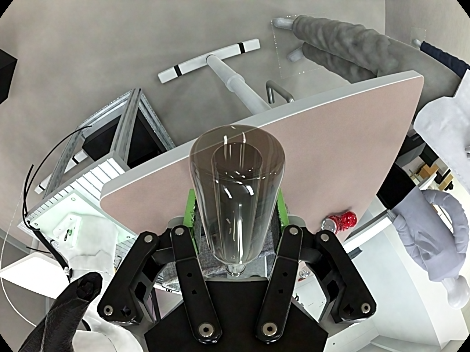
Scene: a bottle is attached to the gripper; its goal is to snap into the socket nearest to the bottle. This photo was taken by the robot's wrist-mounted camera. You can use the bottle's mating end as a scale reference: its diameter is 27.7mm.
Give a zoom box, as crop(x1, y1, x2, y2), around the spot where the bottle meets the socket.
crop(180, 220, 280, 320)
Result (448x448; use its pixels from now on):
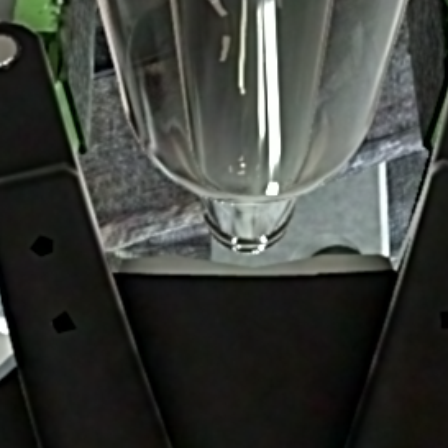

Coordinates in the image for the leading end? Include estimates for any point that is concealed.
x=247, y=215

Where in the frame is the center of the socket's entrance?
x=326, y=270

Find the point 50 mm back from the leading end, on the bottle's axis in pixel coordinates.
x=248, y=156

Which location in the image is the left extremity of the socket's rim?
x=287, y=272

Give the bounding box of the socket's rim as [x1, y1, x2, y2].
[287, 233, 365, 307]

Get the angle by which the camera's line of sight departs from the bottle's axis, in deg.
17°

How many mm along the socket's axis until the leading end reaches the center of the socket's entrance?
Unclear from nearly end-on: roughly 106 to 146 mm. A look from the side would settle it.

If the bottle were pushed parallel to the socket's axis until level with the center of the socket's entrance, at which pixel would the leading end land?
x=316, y=271

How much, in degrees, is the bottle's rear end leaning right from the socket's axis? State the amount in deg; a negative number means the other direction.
13

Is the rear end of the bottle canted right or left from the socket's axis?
Right

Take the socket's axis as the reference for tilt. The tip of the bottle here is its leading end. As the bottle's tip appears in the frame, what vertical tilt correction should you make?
Tip tilted up

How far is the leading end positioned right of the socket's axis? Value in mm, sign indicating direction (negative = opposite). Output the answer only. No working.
-4

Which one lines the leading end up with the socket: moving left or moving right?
Right

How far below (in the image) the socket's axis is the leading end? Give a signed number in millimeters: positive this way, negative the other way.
0
